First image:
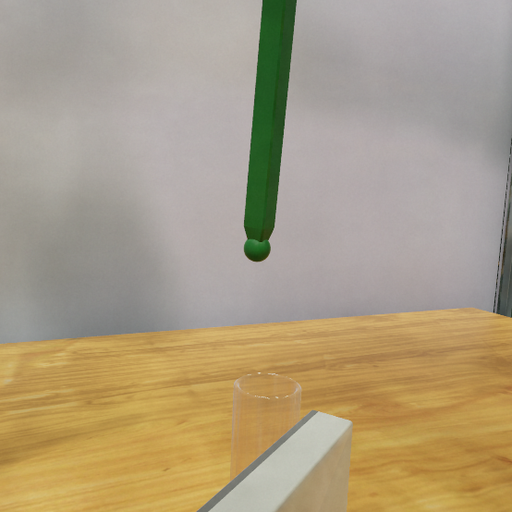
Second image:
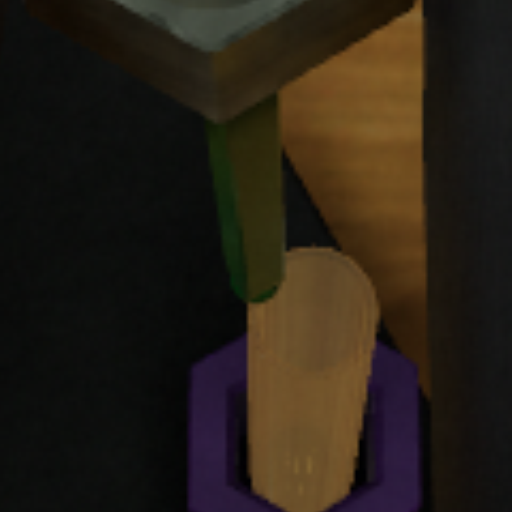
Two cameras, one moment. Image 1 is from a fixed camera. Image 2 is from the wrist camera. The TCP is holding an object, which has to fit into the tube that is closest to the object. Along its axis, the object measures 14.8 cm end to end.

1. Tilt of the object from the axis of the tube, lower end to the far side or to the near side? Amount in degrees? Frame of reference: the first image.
6° to the far side
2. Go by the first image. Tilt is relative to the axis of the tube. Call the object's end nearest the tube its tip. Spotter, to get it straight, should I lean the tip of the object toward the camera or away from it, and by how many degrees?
Toward the camera, 6°
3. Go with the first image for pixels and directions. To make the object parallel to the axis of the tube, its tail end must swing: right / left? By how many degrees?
3° left
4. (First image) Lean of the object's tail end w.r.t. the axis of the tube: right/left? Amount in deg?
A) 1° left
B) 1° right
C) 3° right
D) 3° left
C
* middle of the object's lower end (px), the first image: (255, 261)
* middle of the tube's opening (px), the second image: (313, 312)
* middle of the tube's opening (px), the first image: (267, 384)
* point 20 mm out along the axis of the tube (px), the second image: (317, 255)
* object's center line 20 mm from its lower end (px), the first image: (266, 140)
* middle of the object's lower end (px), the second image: (256, 280)
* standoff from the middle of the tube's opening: 23.6 mm
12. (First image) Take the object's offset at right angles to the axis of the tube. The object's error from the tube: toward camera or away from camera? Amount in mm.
Toward camera, 5.5 mm.
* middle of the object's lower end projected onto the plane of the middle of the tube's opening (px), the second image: (255, 345)
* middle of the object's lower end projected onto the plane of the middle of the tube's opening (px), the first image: (249, 395)
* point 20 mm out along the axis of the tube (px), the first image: (272, 278)
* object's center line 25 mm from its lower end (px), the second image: (252, 233)
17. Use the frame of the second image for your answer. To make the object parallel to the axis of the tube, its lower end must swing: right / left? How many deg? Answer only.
1° left
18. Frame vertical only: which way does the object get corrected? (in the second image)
Toward the top
